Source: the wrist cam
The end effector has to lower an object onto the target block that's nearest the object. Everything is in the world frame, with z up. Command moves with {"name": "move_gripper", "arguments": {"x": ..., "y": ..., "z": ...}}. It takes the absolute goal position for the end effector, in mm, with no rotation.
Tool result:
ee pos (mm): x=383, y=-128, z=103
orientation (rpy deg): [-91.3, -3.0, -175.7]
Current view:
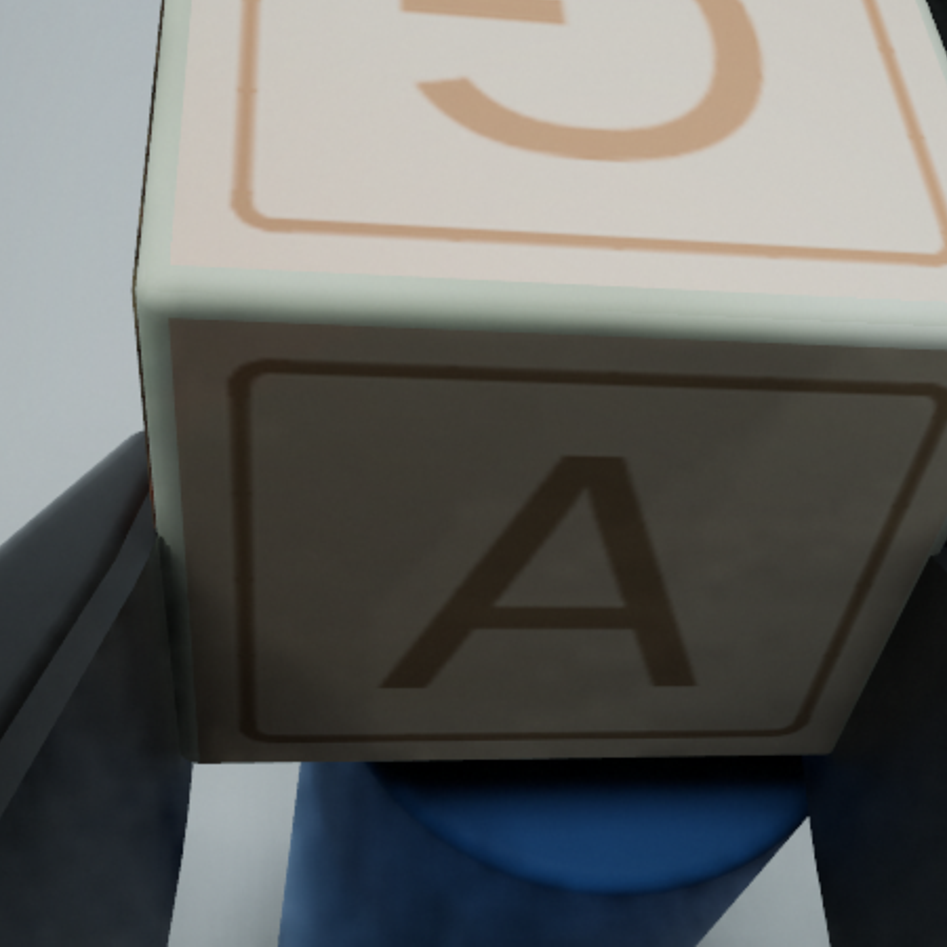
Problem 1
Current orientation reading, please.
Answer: [-91.3, -3.0, -175.7]

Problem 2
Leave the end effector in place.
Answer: {"name": "move_gripper", "arguments": {"x": 383, "y": -128, "z": 103}}

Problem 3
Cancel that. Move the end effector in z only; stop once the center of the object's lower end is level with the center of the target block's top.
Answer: {"name": "move_gripper", "arguments": {"x": 383, "y": -128, "z": 99}}
